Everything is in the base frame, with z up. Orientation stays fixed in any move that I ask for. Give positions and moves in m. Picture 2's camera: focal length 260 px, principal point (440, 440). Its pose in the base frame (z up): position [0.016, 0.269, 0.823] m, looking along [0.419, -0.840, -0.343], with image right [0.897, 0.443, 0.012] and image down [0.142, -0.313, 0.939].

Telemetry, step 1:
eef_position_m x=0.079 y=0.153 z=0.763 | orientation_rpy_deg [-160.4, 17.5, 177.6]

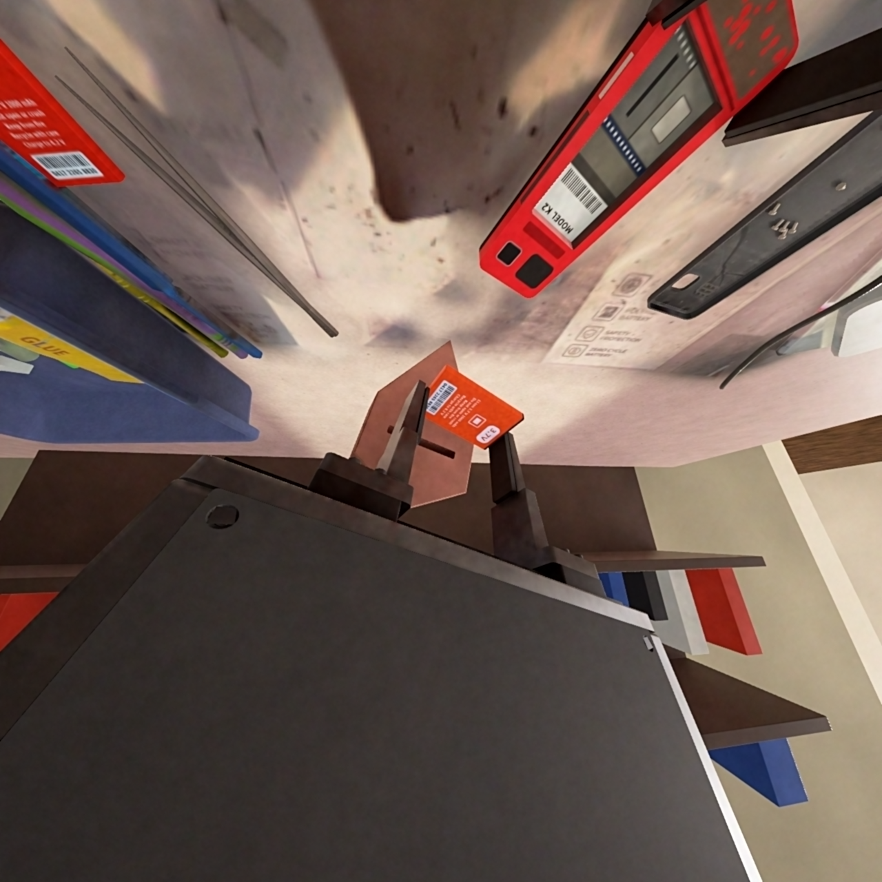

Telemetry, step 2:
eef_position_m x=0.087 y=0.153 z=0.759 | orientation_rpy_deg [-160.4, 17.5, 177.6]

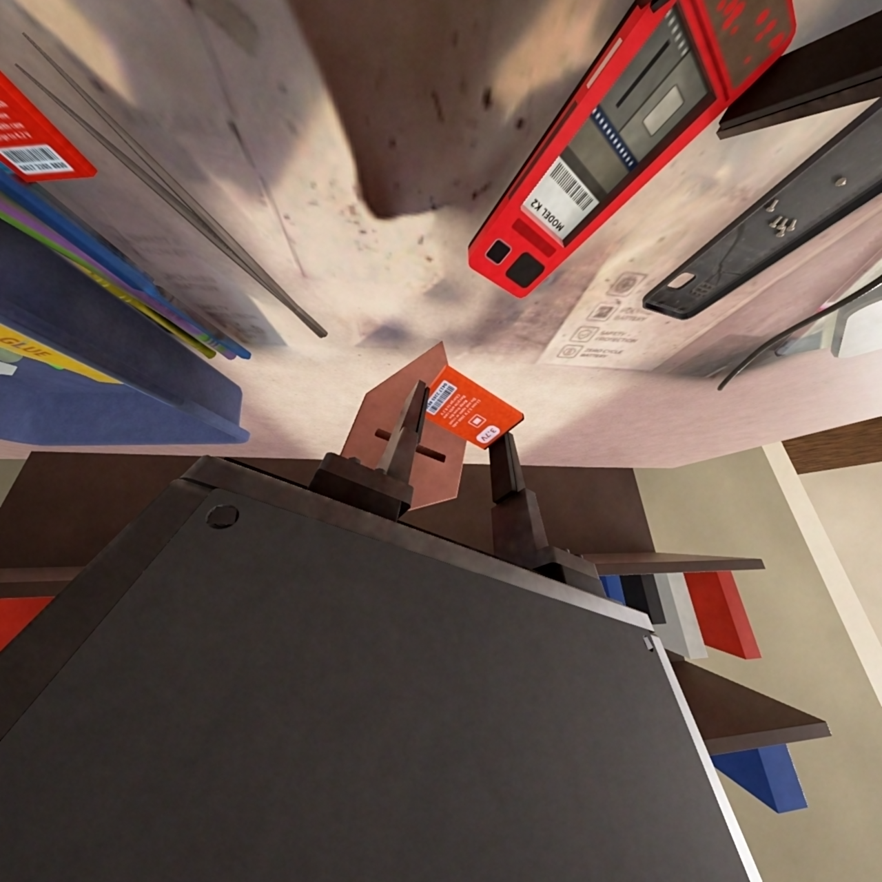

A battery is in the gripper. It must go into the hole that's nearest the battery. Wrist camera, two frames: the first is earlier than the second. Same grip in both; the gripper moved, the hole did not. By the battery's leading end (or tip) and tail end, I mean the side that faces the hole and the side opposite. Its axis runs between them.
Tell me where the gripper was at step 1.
x=0.079 y=0.153 z=0.763
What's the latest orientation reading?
[-160.4, 17.5, 177.6]
